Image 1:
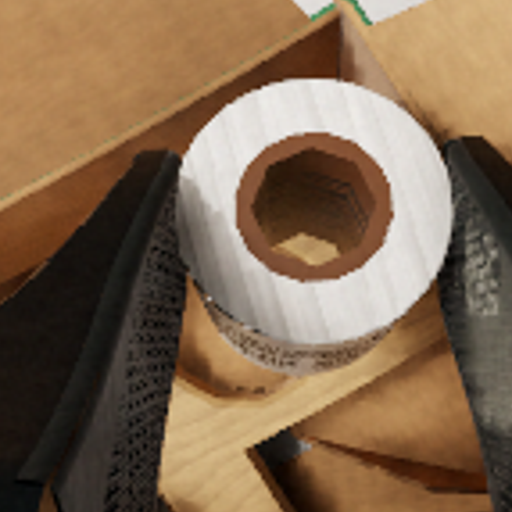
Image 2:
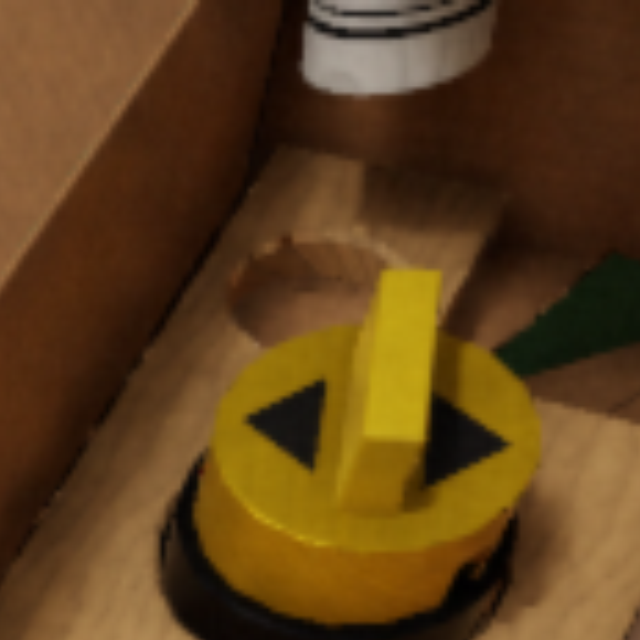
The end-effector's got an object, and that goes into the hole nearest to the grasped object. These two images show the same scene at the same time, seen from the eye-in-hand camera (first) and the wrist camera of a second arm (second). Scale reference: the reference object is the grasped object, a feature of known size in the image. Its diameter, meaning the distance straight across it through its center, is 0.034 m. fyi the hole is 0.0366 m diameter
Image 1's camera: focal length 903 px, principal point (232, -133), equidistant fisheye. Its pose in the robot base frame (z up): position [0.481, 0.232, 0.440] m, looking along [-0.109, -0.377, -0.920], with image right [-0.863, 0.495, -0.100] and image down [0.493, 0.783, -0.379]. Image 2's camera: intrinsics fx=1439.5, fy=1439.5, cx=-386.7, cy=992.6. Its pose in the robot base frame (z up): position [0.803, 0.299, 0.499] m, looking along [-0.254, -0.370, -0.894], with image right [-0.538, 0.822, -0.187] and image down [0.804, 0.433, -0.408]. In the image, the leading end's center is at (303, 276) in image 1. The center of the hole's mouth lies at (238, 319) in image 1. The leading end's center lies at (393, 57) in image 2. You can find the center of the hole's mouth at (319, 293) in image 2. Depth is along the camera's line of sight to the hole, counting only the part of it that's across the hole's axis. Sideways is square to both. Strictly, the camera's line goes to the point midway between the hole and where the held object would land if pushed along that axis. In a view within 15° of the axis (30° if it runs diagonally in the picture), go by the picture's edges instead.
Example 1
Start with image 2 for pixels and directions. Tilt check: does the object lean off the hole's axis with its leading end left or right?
right

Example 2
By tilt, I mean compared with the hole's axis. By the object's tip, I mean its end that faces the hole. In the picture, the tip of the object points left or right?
right

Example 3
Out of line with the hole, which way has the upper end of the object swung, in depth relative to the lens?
Away from the lens

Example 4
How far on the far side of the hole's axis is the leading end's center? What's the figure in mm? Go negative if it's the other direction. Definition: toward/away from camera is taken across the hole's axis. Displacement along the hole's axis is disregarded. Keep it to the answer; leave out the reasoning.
18.9

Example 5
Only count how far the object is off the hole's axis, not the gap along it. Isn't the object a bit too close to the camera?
No

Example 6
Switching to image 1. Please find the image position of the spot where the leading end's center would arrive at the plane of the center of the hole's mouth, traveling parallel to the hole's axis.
(308, 264)

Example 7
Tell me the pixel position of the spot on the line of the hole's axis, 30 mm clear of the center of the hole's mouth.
(222, 336)

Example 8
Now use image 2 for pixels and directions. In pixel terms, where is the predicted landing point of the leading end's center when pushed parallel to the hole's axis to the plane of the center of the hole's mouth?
(340, 234)

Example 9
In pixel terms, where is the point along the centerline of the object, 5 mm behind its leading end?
(397, 29)

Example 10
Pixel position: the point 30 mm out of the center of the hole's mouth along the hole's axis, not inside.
(355, 171)

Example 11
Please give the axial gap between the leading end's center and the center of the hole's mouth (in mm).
41.3

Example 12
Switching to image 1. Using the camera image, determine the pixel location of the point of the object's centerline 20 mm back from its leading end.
(307, 251)

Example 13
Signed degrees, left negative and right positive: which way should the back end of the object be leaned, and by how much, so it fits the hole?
-3°

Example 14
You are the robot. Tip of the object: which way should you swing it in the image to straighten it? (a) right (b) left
a

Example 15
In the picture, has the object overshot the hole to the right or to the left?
It has overshot to the right.

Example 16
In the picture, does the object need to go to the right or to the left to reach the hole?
It needs to go to the left.
